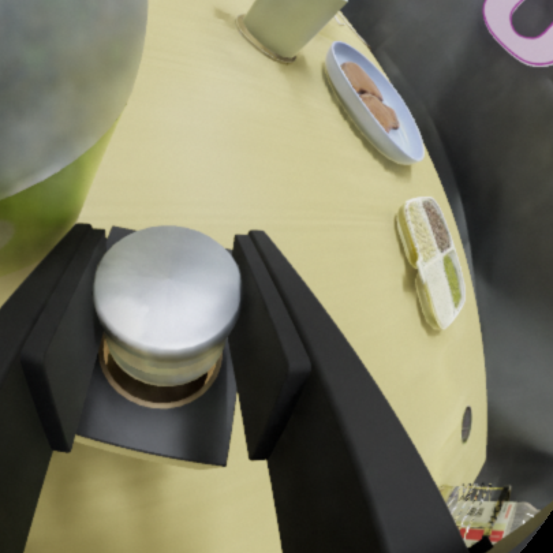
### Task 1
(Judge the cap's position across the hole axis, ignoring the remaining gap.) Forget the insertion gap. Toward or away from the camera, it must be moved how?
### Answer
Away from the camera
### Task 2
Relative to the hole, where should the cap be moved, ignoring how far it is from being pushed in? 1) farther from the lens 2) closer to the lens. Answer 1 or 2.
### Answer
1
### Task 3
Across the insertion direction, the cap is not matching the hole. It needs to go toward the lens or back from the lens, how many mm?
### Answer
Back from the lens, 1.6 mm.
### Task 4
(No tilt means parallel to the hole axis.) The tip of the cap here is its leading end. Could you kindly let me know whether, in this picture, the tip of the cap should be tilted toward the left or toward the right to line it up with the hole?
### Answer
The tip should be tilted toward the left.
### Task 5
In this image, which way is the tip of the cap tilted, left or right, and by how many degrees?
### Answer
Right, 3 degrees
